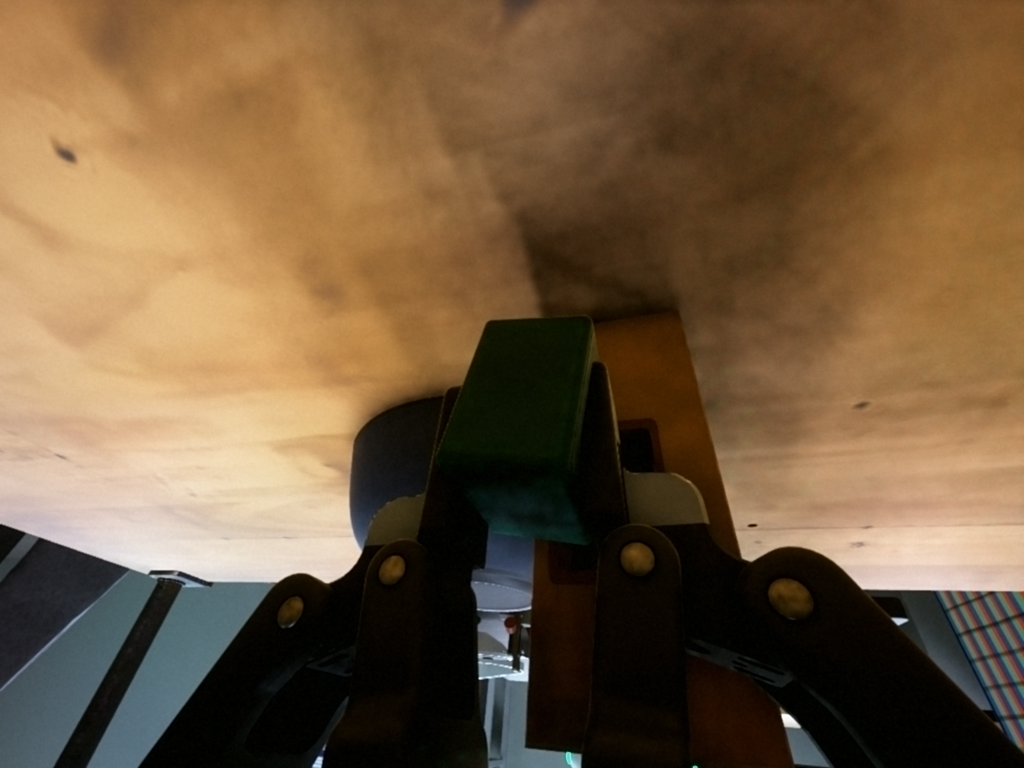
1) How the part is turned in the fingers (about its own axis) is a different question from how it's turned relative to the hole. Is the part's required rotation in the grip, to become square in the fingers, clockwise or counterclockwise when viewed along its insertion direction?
Counterclockwise

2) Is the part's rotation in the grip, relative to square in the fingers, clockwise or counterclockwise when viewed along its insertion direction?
Clockwise

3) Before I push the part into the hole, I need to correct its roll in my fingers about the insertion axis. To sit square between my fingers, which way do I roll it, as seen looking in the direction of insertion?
Counterclockwise

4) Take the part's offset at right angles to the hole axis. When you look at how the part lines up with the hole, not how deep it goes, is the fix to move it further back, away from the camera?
No

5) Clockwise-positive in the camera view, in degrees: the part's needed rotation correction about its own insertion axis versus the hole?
-9°

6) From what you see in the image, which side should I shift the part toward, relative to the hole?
The right

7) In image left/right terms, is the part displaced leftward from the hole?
Yes
